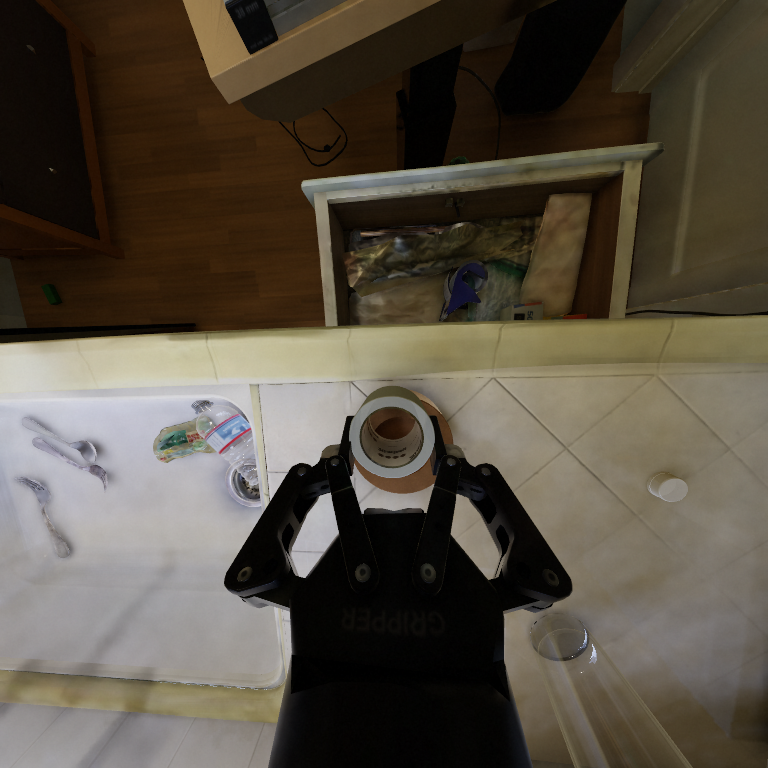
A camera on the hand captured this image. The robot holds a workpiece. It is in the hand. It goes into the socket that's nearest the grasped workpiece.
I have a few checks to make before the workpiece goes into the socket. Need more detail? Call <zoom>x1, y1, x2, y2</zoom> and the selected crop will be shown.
<zoom>290, 330, 490, 530</zoom>
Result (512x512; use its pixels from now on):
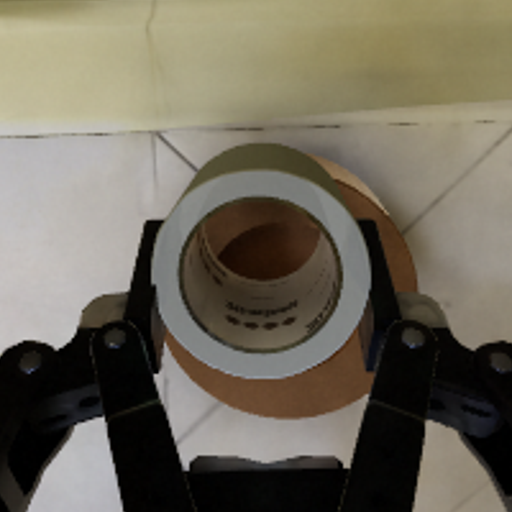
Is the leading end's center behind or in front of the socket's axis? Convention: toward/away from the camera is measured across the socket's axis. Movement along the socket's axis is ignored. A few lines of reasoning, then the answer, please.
Leading end at [262, 225], socket at [284, 298]
Gap along the axis ≈ 12.0 mm
Pushed straight in, it lands at [263, 215]
Its miss has a component of 82.7 px toward the viewer
Scale that way ≈ 2.63 px/mm
Offset = 82.7 / 2.63 = 31.4 mm
Answer: In front
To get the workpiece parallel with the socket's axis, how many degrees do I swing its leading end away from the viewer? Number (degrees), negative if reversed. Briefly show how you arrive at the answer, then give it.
Leading end at [262, 225]
30 mm back along its center line: [260, 254]
If it were straight, that would be at [259, 255]
The difference has a component of 1.2 px toward the viewer
At about 3.33 px/mm, that's 1.2 / 3.33 = 0.4 mm
Its back end leans asin(0.4 / 30) = 1° that way, so its leading end points away from the viewer
Answer: -1
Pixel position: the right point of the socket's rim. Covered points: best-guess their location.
[364, 302]
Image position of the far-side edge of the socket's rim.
[282, 372]
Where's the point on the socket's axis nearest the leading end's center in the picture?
[284, 313]
